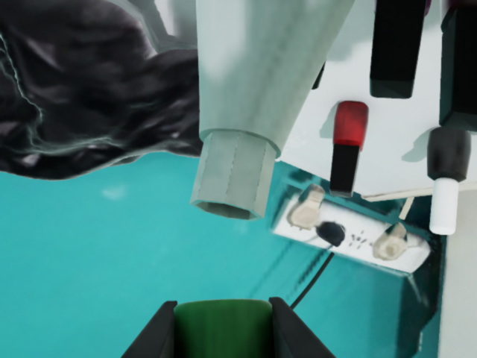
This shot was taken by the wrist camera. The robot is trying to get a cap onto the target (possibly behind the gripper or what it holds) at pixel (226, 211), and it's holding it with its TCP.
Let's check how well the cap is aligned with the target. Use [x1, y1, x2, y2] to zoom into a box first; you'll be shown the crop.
[90, 108, 340, 358]
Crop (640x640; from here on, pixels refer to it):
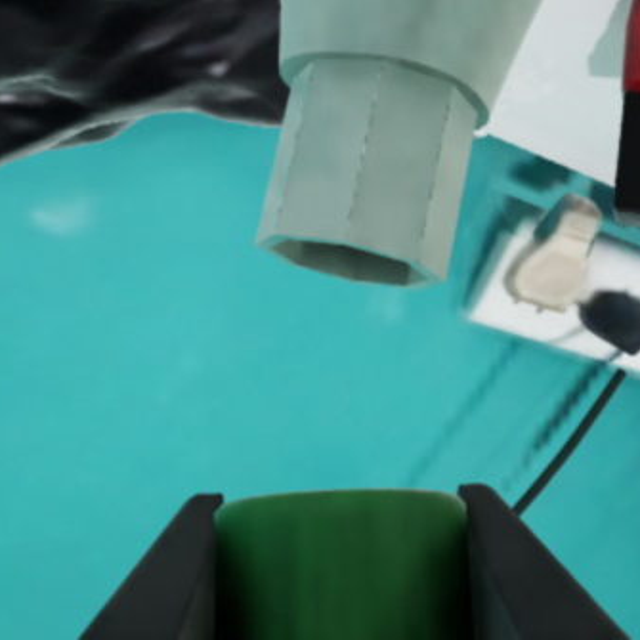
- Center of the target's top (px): [348, 263]
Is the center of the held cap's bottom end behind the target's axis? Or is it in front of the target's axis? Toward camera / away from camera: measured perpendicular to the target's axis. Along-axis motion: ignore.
Behind
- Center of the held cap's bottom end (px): [339, 499]
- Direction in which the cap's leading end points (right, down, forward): [-0.04, -0.94, 0.34]
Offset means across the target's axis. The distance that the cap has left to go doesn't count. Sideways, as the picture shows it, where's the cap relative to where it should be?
Too far right
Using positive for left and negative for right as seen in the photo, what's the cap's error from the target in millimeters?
-3.6 mm
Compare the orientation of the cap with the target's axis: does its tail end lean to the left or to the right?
Right
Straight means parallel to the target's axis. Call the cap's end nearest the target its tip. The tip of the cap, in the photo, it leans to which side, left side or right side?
left
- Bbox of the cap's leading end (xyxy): [212, 485, 465, 510]
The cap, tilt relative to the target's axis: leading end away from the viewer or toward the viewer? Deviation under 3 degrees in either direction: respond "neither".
Away
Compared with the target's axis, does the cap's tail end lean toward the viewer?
Yes
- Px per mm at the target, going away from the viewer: 2.2
